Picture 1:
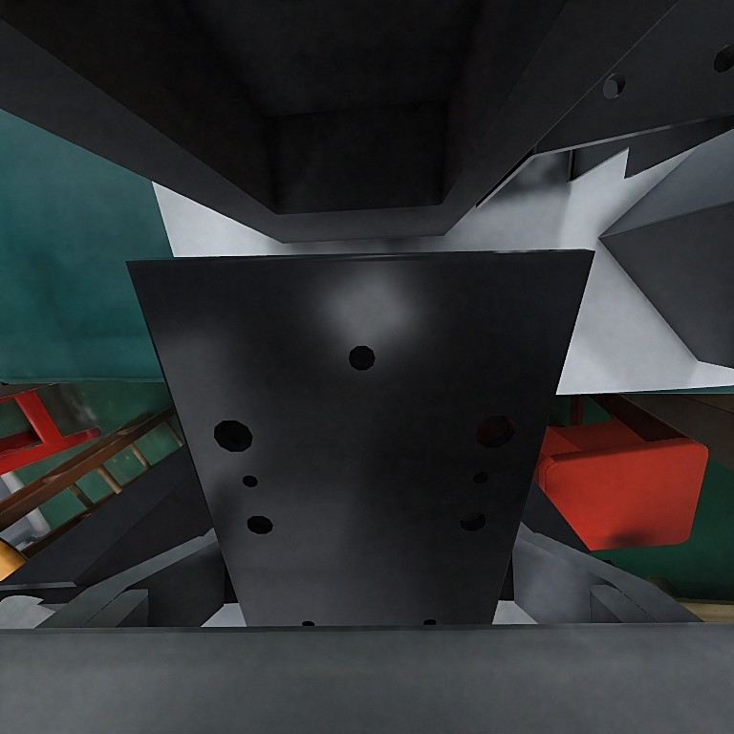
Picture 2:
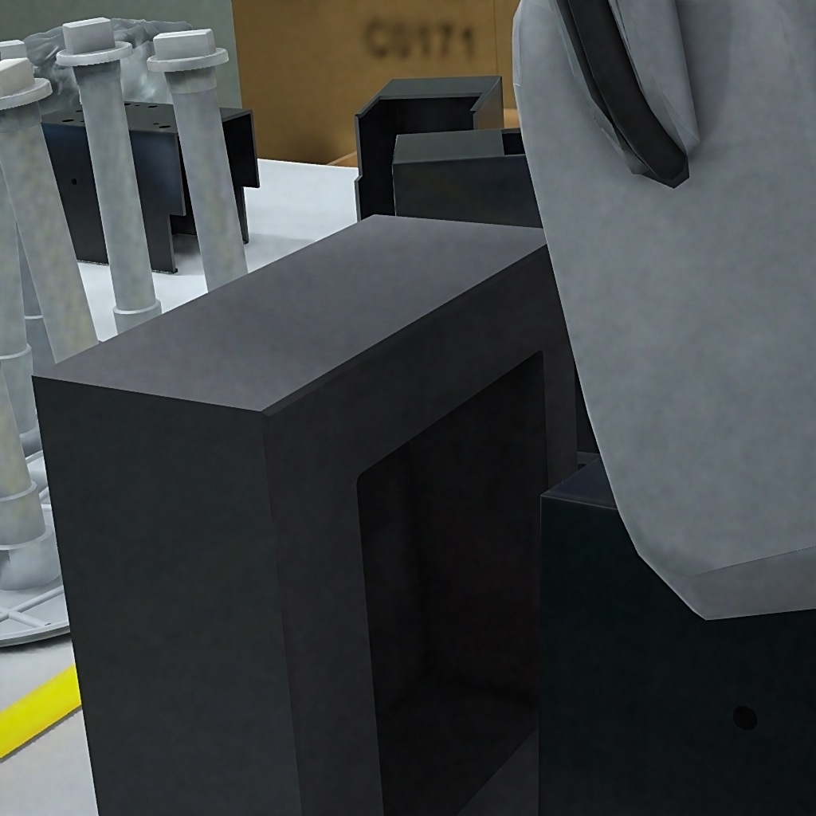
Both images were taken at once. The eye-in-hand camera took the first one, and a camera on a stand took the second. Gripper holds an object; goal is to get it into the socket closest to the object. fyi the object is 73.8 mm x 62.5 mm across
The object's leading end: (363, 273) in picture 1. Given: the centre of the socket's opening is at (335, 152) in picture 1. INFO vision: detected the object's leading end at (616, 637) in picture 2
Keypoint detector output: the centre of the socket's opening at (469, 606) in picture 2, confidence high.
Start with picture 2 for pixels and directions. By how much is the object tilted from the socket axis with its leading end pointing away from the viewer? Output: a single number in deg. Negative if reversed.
0

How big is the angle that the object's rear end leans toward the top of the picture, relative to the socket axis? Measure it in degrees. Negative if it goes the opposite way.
-1

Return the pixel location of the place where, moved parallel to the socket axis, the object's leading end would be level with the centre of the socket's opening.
(484, 609)

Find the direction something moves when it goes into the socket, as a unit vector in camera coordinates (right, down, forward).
[-0.86, -0.13, 0.50]

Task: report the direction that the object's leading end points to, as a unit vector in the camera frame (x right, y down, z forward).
[-0.86, -0.14, 0.50]

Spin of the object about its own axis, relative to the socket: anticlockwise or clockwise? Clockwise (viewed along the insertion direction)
Clockwise

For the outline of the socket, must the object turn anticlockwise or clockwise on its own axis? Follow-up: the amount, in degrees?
5° anticlockwise

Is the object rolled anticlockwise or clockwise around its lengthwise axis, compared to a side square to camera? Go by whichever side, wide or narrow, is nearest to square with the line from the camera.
Anticlockwise

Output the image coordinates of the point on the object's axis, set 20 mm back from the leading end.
(723, 661)

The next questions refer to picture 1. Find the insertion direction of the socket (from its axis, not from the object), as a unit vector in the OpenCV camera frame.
[-0.03, -0.95, -0.31]

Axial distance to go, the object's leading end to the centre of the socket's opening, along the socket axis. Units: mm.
26.4 mm

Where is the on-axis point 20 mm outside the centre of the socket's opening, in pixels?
(340, 247)

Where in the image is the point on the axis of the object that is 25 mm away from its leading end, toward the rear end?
(365, 357)

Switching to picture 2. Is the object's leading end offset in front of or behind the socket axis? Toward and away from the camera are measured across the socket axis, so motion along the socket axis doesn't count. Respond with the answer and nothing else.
Behind

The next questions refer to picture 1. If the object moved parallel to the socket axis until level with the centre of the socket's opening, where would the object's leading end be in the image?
(359, 158)

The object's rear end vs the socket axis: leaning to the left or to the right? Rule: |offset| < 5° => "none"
none
